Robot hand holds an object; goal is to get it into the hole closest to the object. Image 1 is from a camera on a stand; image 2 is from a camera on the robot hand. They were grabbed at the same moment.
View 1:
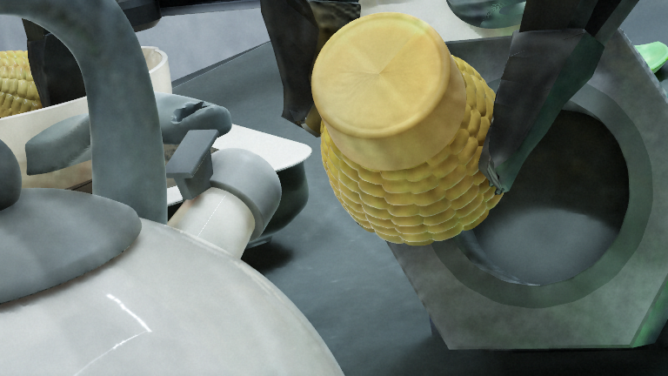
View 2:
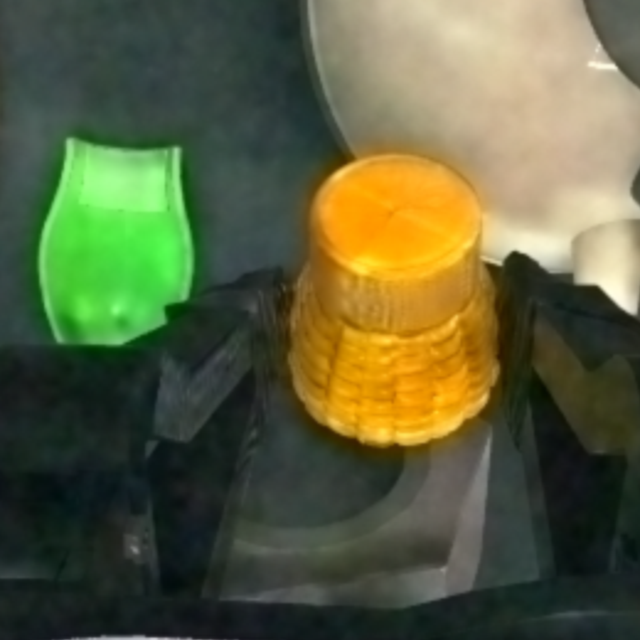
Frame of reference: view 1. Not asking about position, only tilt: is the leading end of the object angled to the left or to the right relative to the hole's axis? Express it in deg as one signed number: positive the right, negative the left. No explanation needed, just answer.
-4
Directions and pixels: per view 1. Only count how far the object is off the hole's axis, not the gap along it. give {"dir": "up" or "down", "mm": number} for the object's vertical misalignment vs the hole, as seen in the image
{"dir": "up", "mm": 4.6}
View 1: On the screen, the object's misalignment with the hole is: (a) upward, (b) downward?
(a) upward
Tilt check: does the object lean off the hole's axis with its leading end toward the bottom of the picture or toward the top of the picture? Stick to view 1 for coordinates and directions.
Down
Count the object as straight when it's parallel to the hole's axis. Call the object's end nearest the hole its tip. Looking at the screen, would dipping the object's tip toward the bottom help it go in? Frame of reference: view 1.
No
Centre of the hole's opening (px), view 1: (532, 189)
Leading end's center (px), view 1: (423, 160)
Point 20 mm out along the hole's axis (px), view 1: (512, 181)
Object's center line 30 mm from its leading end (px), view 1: (390, 95)
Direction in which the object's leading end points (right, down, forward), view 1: [0.26, 0.39, 0.88]
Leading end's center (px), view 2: (393, 360)
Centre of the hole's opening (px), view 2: (300, 452)
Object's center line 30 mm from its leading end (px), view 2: (394, 251)
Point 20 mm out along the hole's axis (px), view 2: (295, 373)
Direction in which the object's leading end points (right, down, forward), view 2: [0.07, 0.56, 0.83]
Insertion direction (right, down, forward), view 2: [0.05, 0.79, 0.61]
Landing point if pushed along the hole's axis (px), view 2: (392, 455)
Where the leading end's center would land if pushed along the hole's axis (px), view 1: (453, 171)
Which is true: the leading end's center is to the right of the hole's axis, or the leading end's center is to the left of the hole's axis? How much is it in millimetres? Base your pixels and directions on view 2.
Right, 18.3 mm
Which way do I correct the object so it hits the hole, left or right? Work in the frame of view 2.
left
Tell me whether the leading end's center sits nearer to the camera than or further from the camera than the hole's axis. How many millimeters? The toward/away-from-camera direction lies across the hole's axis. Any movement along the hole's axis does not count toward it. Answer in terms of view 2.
Nearer, 1.6 mm
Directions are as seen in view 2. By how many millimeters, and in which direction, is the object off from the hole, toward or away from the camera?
1.6 mm toward the camera
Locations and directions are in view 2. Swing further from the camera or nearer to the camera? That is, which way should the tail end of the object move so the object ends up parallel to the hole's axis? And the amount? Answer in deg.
Further, 18°
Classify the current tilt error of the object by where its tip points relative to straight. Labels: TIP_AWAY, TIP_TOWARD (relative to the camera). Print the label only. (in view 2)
TIP_AWAY
